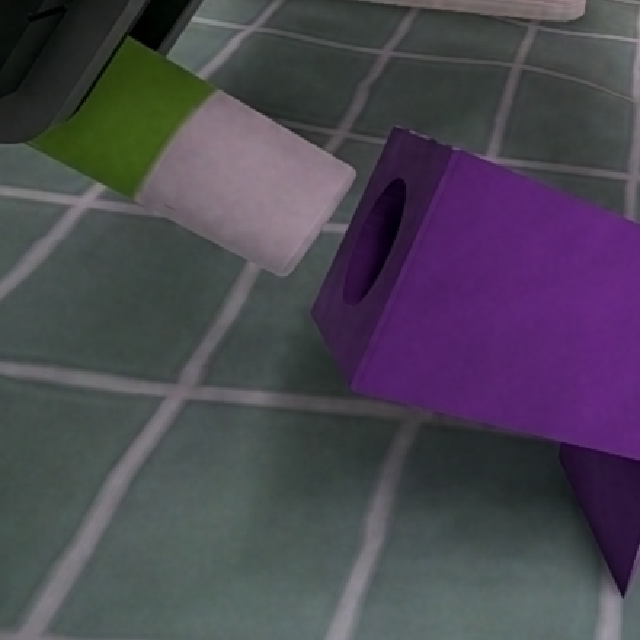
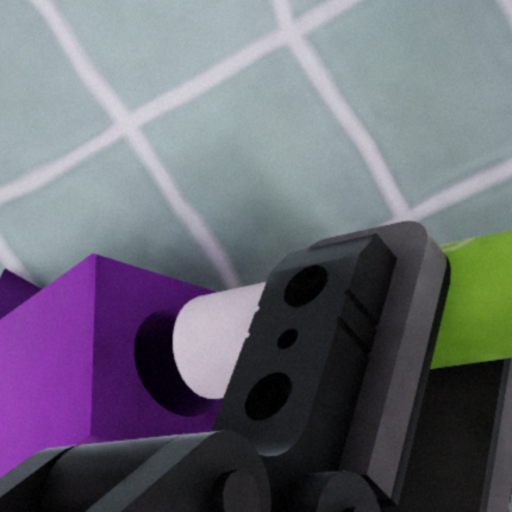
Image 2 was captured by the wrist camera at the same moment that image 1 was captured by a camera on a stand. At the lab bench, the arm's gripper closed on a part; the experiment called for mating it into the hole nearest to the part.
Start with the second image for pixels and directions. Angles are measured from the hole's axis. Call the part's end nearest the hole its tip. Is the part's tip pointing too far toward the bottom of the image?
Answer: No
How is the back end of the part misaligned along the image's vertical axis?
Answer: Tilted down
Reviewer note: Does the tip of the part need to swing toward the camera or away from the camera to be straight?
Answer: The tip needs to swing 3.2° away from the camera.
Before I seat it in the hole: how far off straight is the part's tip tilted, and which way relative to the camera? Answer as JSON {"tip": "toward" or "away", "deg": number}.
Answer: {"tip": "toward", "deg": 3.2}
